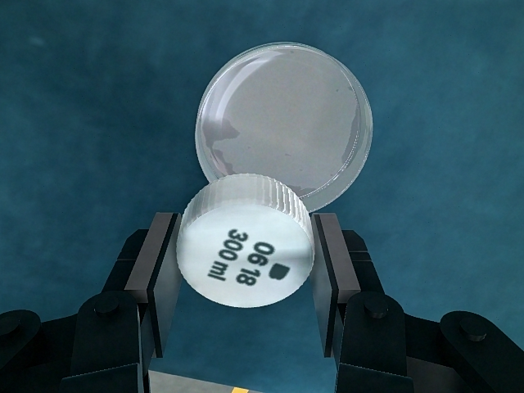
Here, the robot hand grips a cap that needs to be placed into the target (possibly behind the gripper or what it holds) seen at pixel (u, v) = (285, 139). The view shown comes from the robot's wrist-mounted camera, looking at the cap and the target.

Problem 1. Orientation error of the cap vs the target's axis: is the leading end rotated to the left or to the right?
right
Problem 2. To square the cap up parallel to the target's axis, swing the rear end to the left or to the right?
right
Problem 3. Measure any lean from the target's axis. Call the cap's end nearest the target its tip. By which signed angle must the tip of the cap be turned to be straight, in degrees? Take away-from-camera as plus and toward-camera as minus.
+5°
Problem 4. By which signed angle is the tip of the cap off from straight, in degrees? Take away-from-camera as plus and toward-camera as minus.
-5°
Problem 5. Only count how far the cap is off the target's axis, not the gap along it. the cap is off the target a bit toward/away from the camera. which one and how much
away, 19.0 mm
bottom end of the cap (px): (246, 225)
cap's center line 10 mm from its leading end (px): (246, 245)
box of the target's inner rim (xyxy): [198, 48, 369, 215]
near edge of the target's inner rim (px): (265, 51)
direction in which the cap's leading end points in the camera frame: [-0.01, -0.54, 0.84]
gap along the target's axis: 16.4 mm
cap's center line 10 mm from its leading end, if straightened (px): (248, 241)
